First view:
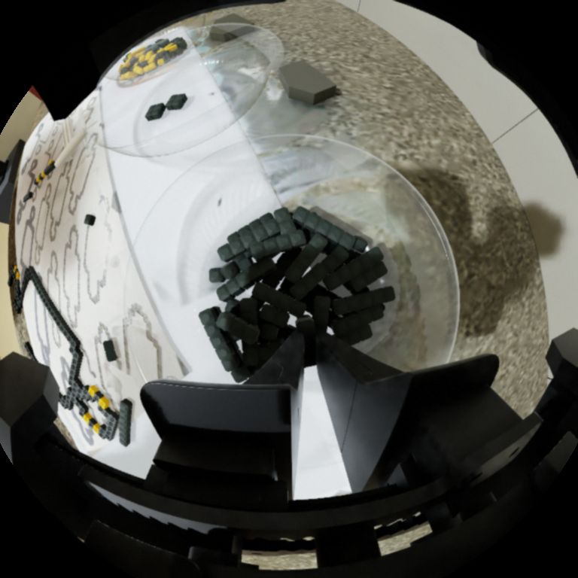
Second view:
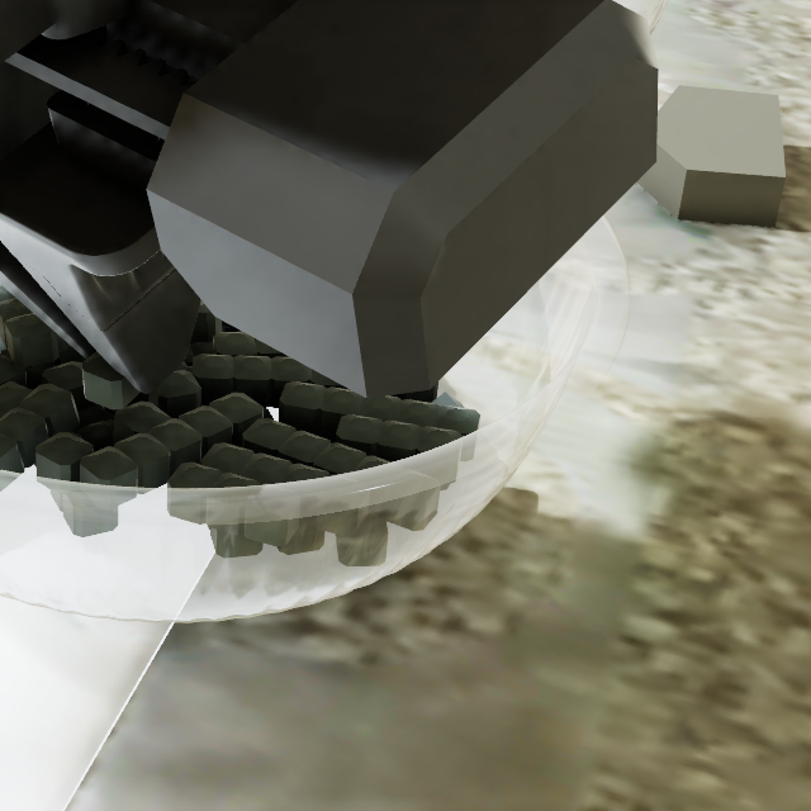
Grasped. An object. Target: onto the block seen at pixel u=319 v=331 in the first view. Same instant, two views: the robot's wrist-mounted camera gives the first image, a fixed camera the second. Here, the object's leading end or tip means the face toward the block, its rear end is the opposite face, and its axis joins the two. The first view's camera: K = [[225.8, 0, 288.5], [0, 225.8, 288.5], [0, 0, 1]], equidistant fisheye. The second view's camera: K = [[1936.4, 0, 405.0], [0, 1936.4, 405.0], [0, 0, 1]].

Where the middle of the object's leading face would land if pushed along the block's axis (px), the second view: (136, 419)

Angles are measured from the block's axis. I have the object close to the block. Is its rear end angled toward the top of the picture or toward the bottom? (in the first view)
Bottom

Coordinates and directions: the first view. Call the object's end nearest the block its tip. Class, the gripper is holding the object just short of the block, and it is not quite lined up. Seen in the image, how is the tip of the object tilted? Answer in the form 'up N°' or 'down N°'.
up 6°
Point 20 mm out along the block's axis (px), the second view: (176, 337)

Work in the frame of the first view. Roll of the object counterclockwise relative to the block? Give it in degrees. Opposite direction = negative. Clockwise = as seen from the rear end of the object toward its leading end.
18

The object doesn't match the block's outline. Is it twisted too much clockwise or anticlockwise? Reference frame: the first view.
anticlockwise
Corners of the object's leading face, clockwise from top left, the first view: (294, 319), (311, 315), (319, 359), (303, 362)
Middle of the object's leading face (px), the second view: (136, 369)
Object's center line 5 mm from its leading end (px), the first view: (308, 343)
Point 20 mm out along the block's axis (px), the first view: (325, 338)
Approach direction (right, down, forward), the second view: [-0.08, 0.83, 0.55]
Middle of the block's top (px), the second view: (174, 430)
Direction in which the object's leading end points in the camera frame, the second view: [-0.04, 0.77, 0.64]

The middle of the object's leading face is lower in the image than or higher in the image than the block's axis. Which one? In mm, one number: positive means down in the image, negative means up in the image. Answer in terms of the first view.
2.4

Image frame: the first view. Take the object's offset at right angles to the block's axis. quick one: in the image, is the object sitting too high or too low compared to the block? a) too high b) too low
b
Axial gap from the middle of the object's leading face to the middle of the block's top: 10.9 mm
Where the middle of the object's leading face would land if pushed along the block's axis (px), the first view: (305, 335)

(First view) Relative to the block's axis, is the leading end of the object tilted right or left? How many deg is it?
Left, 2°

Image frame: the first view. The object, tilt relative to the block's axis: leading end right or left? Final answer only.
Left
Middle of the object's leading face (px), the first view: (307, 339)

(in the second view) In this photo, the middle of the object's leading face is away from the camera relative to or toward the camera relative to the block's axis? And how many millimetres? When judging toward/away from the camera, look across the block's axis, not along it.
Away, 3.5 mm

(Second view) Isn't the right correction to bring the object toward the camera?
Yes

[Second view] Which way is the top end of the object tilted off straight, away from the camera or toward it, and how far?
Toward the camera, 5 degrees
